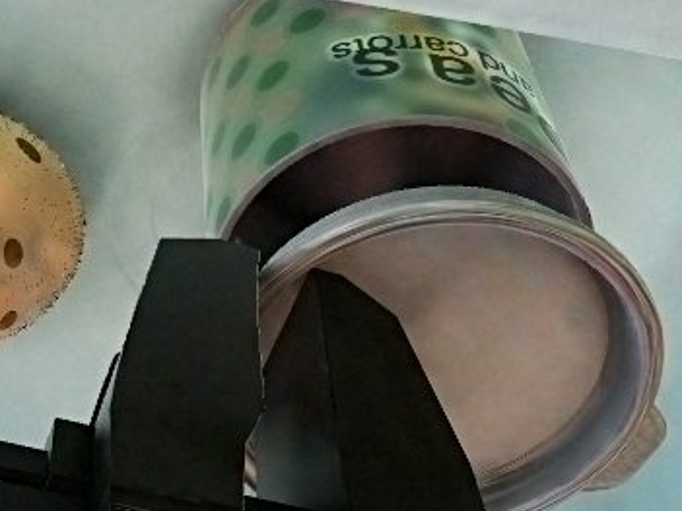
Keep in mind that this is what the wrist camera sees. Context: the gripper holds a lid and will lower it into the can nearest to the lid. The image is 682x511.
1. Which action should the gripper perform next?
Shift the lid 1.4 mm left and 5.3 mm farther from the camera. Then guide it straight in.
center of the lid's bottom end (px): (427, 349)
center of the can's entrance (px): (403, 281)
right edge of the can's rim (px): (586, 242)
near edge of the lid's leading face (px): (392, 190)
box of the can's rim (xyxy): [219, 126, 585, 413]
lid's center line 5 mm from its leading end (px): (431, 372)
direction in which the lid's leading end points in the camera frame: [-0.06, -0.62, 0.78]
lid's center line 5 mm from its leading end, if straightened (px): (432, 372)
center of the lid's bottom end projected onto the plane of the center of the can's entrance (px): (406, 255)
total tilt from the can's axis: 1.3°
